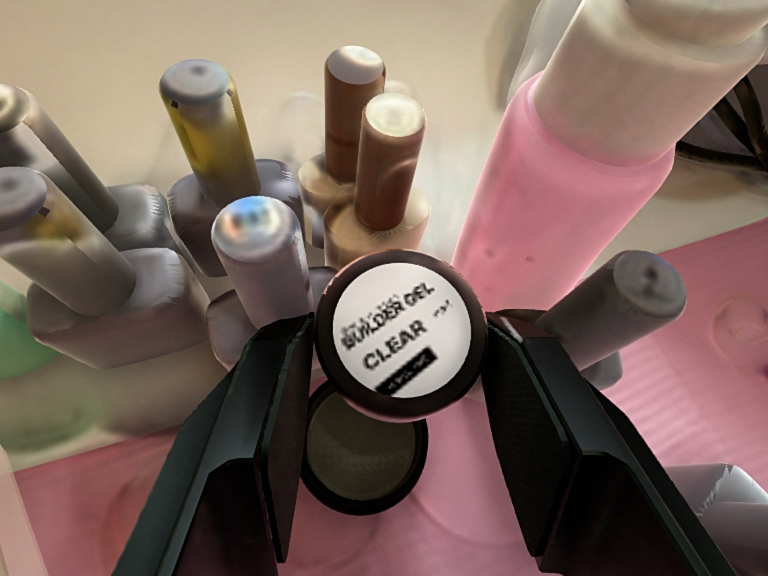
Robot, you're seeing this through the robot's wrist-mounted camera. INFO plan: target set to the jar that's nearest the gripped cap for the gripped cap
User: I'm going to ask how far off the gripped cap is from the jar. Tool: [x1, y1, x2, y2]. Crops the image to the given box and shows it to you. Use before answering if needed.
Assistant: [160, 136, 600, 576]
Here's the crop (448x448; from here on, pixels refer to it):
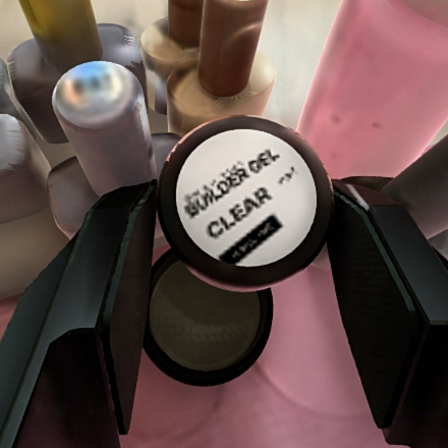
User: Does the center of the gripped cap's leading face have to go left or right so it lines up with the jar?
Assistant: Left
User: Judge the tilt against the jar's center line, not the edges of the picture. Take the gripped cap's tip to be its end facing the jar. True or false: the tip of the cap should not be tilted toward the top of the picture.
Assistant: True
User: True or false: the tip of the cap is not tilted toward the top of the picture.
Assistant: False
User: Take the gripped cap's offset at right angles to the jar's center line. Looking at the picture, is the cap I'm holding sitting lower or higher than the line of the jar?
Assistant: higher
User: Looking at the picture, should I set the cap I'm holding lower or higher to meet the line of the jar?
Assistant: lower
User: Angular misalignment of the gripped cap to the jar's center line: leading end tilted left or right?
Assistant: Right
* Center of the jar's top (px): (207, 303)
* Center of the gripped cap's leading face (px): (241, 210)
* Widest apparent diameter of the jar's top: 142 px
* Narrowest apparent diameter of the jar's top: 134 px
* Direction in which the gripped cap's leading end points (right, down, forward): [-0.05, 0.33, 0.94]
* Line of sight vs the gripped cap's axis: 13°
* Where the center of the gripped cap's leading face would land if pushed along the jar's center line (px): (235, 224)
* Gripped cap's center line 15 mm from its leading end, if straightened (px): (251, 188)
